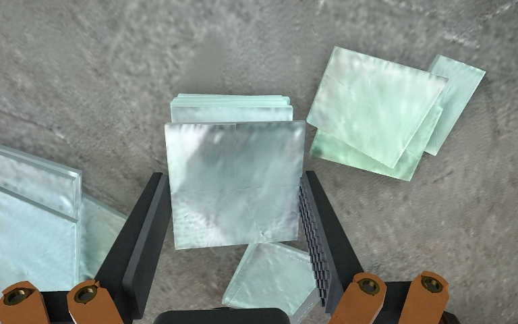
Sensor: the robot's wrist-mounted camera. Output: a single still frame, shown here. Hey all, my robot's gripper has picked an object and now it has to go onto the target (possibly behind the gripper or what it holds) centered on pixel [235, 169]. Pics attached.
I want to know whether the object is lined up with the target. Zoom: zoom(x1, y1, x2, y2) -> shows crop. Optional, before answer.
zoom(140, 40, 400, 300)
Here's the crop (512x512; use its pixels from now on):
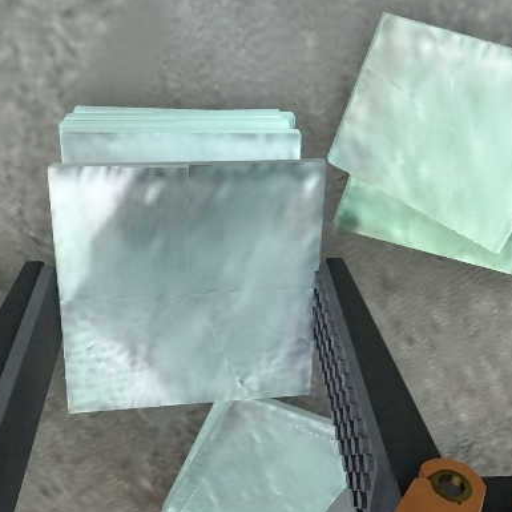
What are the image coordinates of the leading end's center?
(189, 290)
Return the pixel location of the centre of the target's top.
(186, 255)
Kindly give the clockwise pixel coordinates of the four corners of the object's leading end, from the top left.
(48, 157), (324, 159), (307, 399), (71, 402)
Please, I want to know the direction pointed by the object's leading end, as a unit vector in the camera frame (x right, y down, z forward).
[-0.04, -0.38, 0.92]
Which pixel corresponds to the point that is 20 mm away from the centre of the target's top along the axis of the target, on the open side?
(186, 293)
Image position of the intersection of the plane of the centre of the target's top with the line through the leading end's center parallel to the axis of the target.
(189, 255)
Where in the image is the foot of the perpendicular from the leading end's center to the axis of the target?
(186, 289)
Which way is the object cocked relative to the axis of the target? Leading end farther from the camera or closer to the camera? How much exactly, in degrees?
farther, 5°
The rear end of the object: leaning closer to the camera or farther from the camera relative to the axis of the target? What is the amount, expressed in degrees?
closer, 5°
